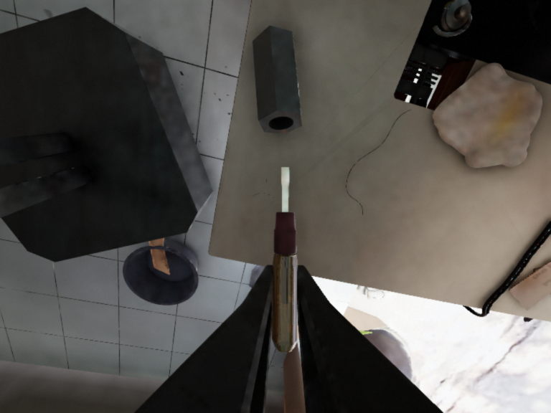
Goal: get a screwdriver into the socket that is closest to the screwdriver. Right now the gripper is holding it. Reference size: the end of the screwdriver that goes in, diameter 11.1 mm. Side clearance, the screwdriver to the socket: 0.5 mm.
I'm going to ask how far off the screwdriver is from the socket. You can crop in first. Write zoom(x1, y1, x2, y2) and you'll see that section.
zoom(220, 100, 380, 260)
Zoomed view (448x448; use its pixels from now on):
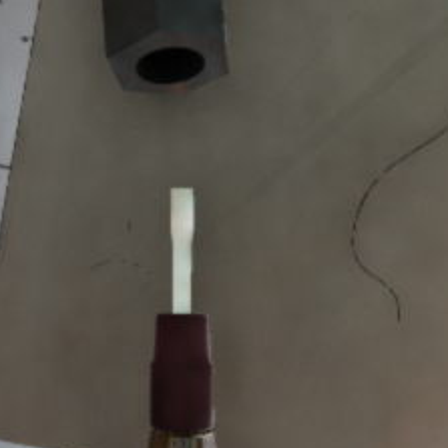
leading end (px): (182, 188)
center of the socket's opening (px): (170, 66)
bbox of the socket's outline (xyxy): [135, 47, 205, 84]
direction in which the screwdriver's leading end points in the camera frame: [0.00, -1.00, 0.03]
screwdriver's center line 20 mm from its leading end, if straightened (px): (192, 300)
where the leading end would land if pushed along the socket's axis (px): (172, 78)
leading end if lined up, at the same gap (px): (180, 180)
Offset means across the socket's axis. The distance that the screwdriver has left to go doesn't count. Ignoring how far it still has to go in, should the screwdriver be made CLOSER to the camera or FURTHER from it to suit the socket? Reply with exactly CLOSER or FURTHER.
CLOSER
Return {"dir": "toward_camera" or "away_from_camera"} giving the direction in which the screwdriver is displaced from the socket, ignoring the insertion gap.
{"dir": "away_from_camera"}
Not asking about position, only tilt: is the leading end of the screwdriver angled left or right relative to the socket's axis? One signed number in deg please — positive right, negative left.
5
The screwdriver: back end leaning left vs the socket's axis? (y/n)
yes
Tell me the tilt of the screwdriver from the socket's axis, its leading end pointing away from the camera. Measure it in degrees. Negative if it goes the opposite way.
-7
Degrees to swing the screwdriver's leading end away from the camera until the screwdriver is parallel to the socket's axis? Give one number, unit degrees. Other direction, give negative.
7
